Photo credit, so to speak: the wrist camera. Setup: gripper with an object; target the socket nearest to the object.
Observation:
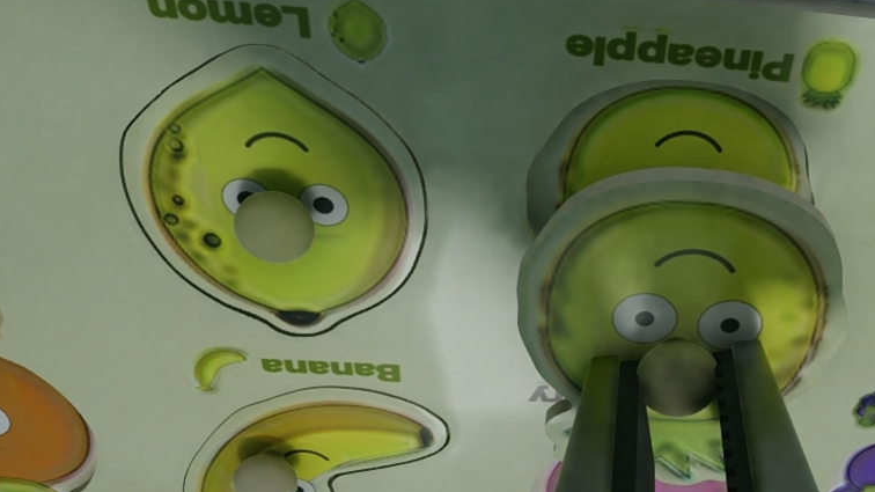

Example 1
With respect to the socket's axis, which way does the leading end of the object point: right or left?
right
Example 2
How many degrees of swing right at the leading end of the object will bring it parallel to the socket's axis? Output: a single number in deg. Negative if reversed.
-3
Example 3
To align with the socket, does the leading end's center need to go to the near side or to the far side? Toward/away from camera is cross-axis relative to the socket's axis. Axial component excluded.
far side
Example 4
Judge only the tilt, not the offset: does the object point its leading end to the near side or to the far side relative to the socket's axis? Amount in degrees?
near side, 1 degree
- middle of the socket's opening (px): x=665, y=245
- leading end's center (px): x=678, y=340
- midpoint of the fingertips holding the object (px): x=683, y=417
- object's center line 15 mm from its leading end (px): x=682, y=408
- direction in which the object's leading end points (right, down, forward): [-0.01, -0.68, 0.73]
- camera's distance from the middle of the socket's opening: 18.0 cm
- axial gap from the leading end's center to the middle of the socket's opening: 29.8 mm
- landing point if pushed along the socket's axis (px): x=665, y=235
